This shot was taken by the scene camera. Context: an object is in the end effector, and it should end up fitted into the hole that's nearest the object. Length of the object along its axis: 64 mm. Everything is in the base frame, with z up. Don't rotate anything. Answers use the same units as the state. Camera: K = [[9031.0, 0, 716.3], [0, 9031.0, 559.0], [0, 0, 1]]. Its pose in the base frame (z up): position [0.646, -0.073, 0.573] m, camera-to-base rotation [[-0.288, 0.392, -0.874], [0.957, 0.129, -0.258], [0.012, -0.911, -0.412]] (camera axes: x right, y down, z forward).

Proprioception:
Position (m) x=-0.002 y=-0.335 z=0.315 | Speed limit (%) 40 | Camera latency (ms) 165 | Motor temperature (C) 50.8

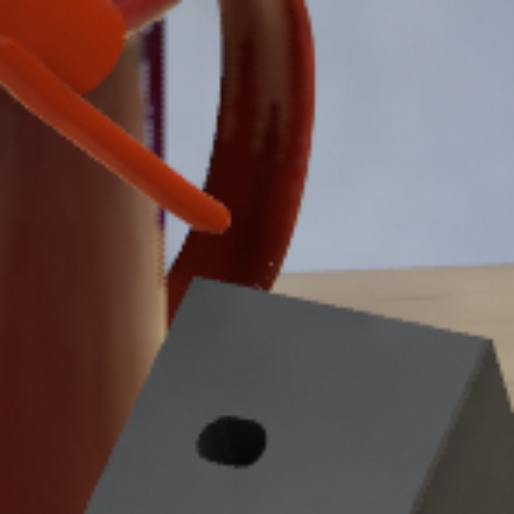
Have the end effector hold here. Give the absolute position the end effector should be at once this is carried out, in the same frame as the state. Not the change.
x=-0.002 y=-0.335 z=0.315
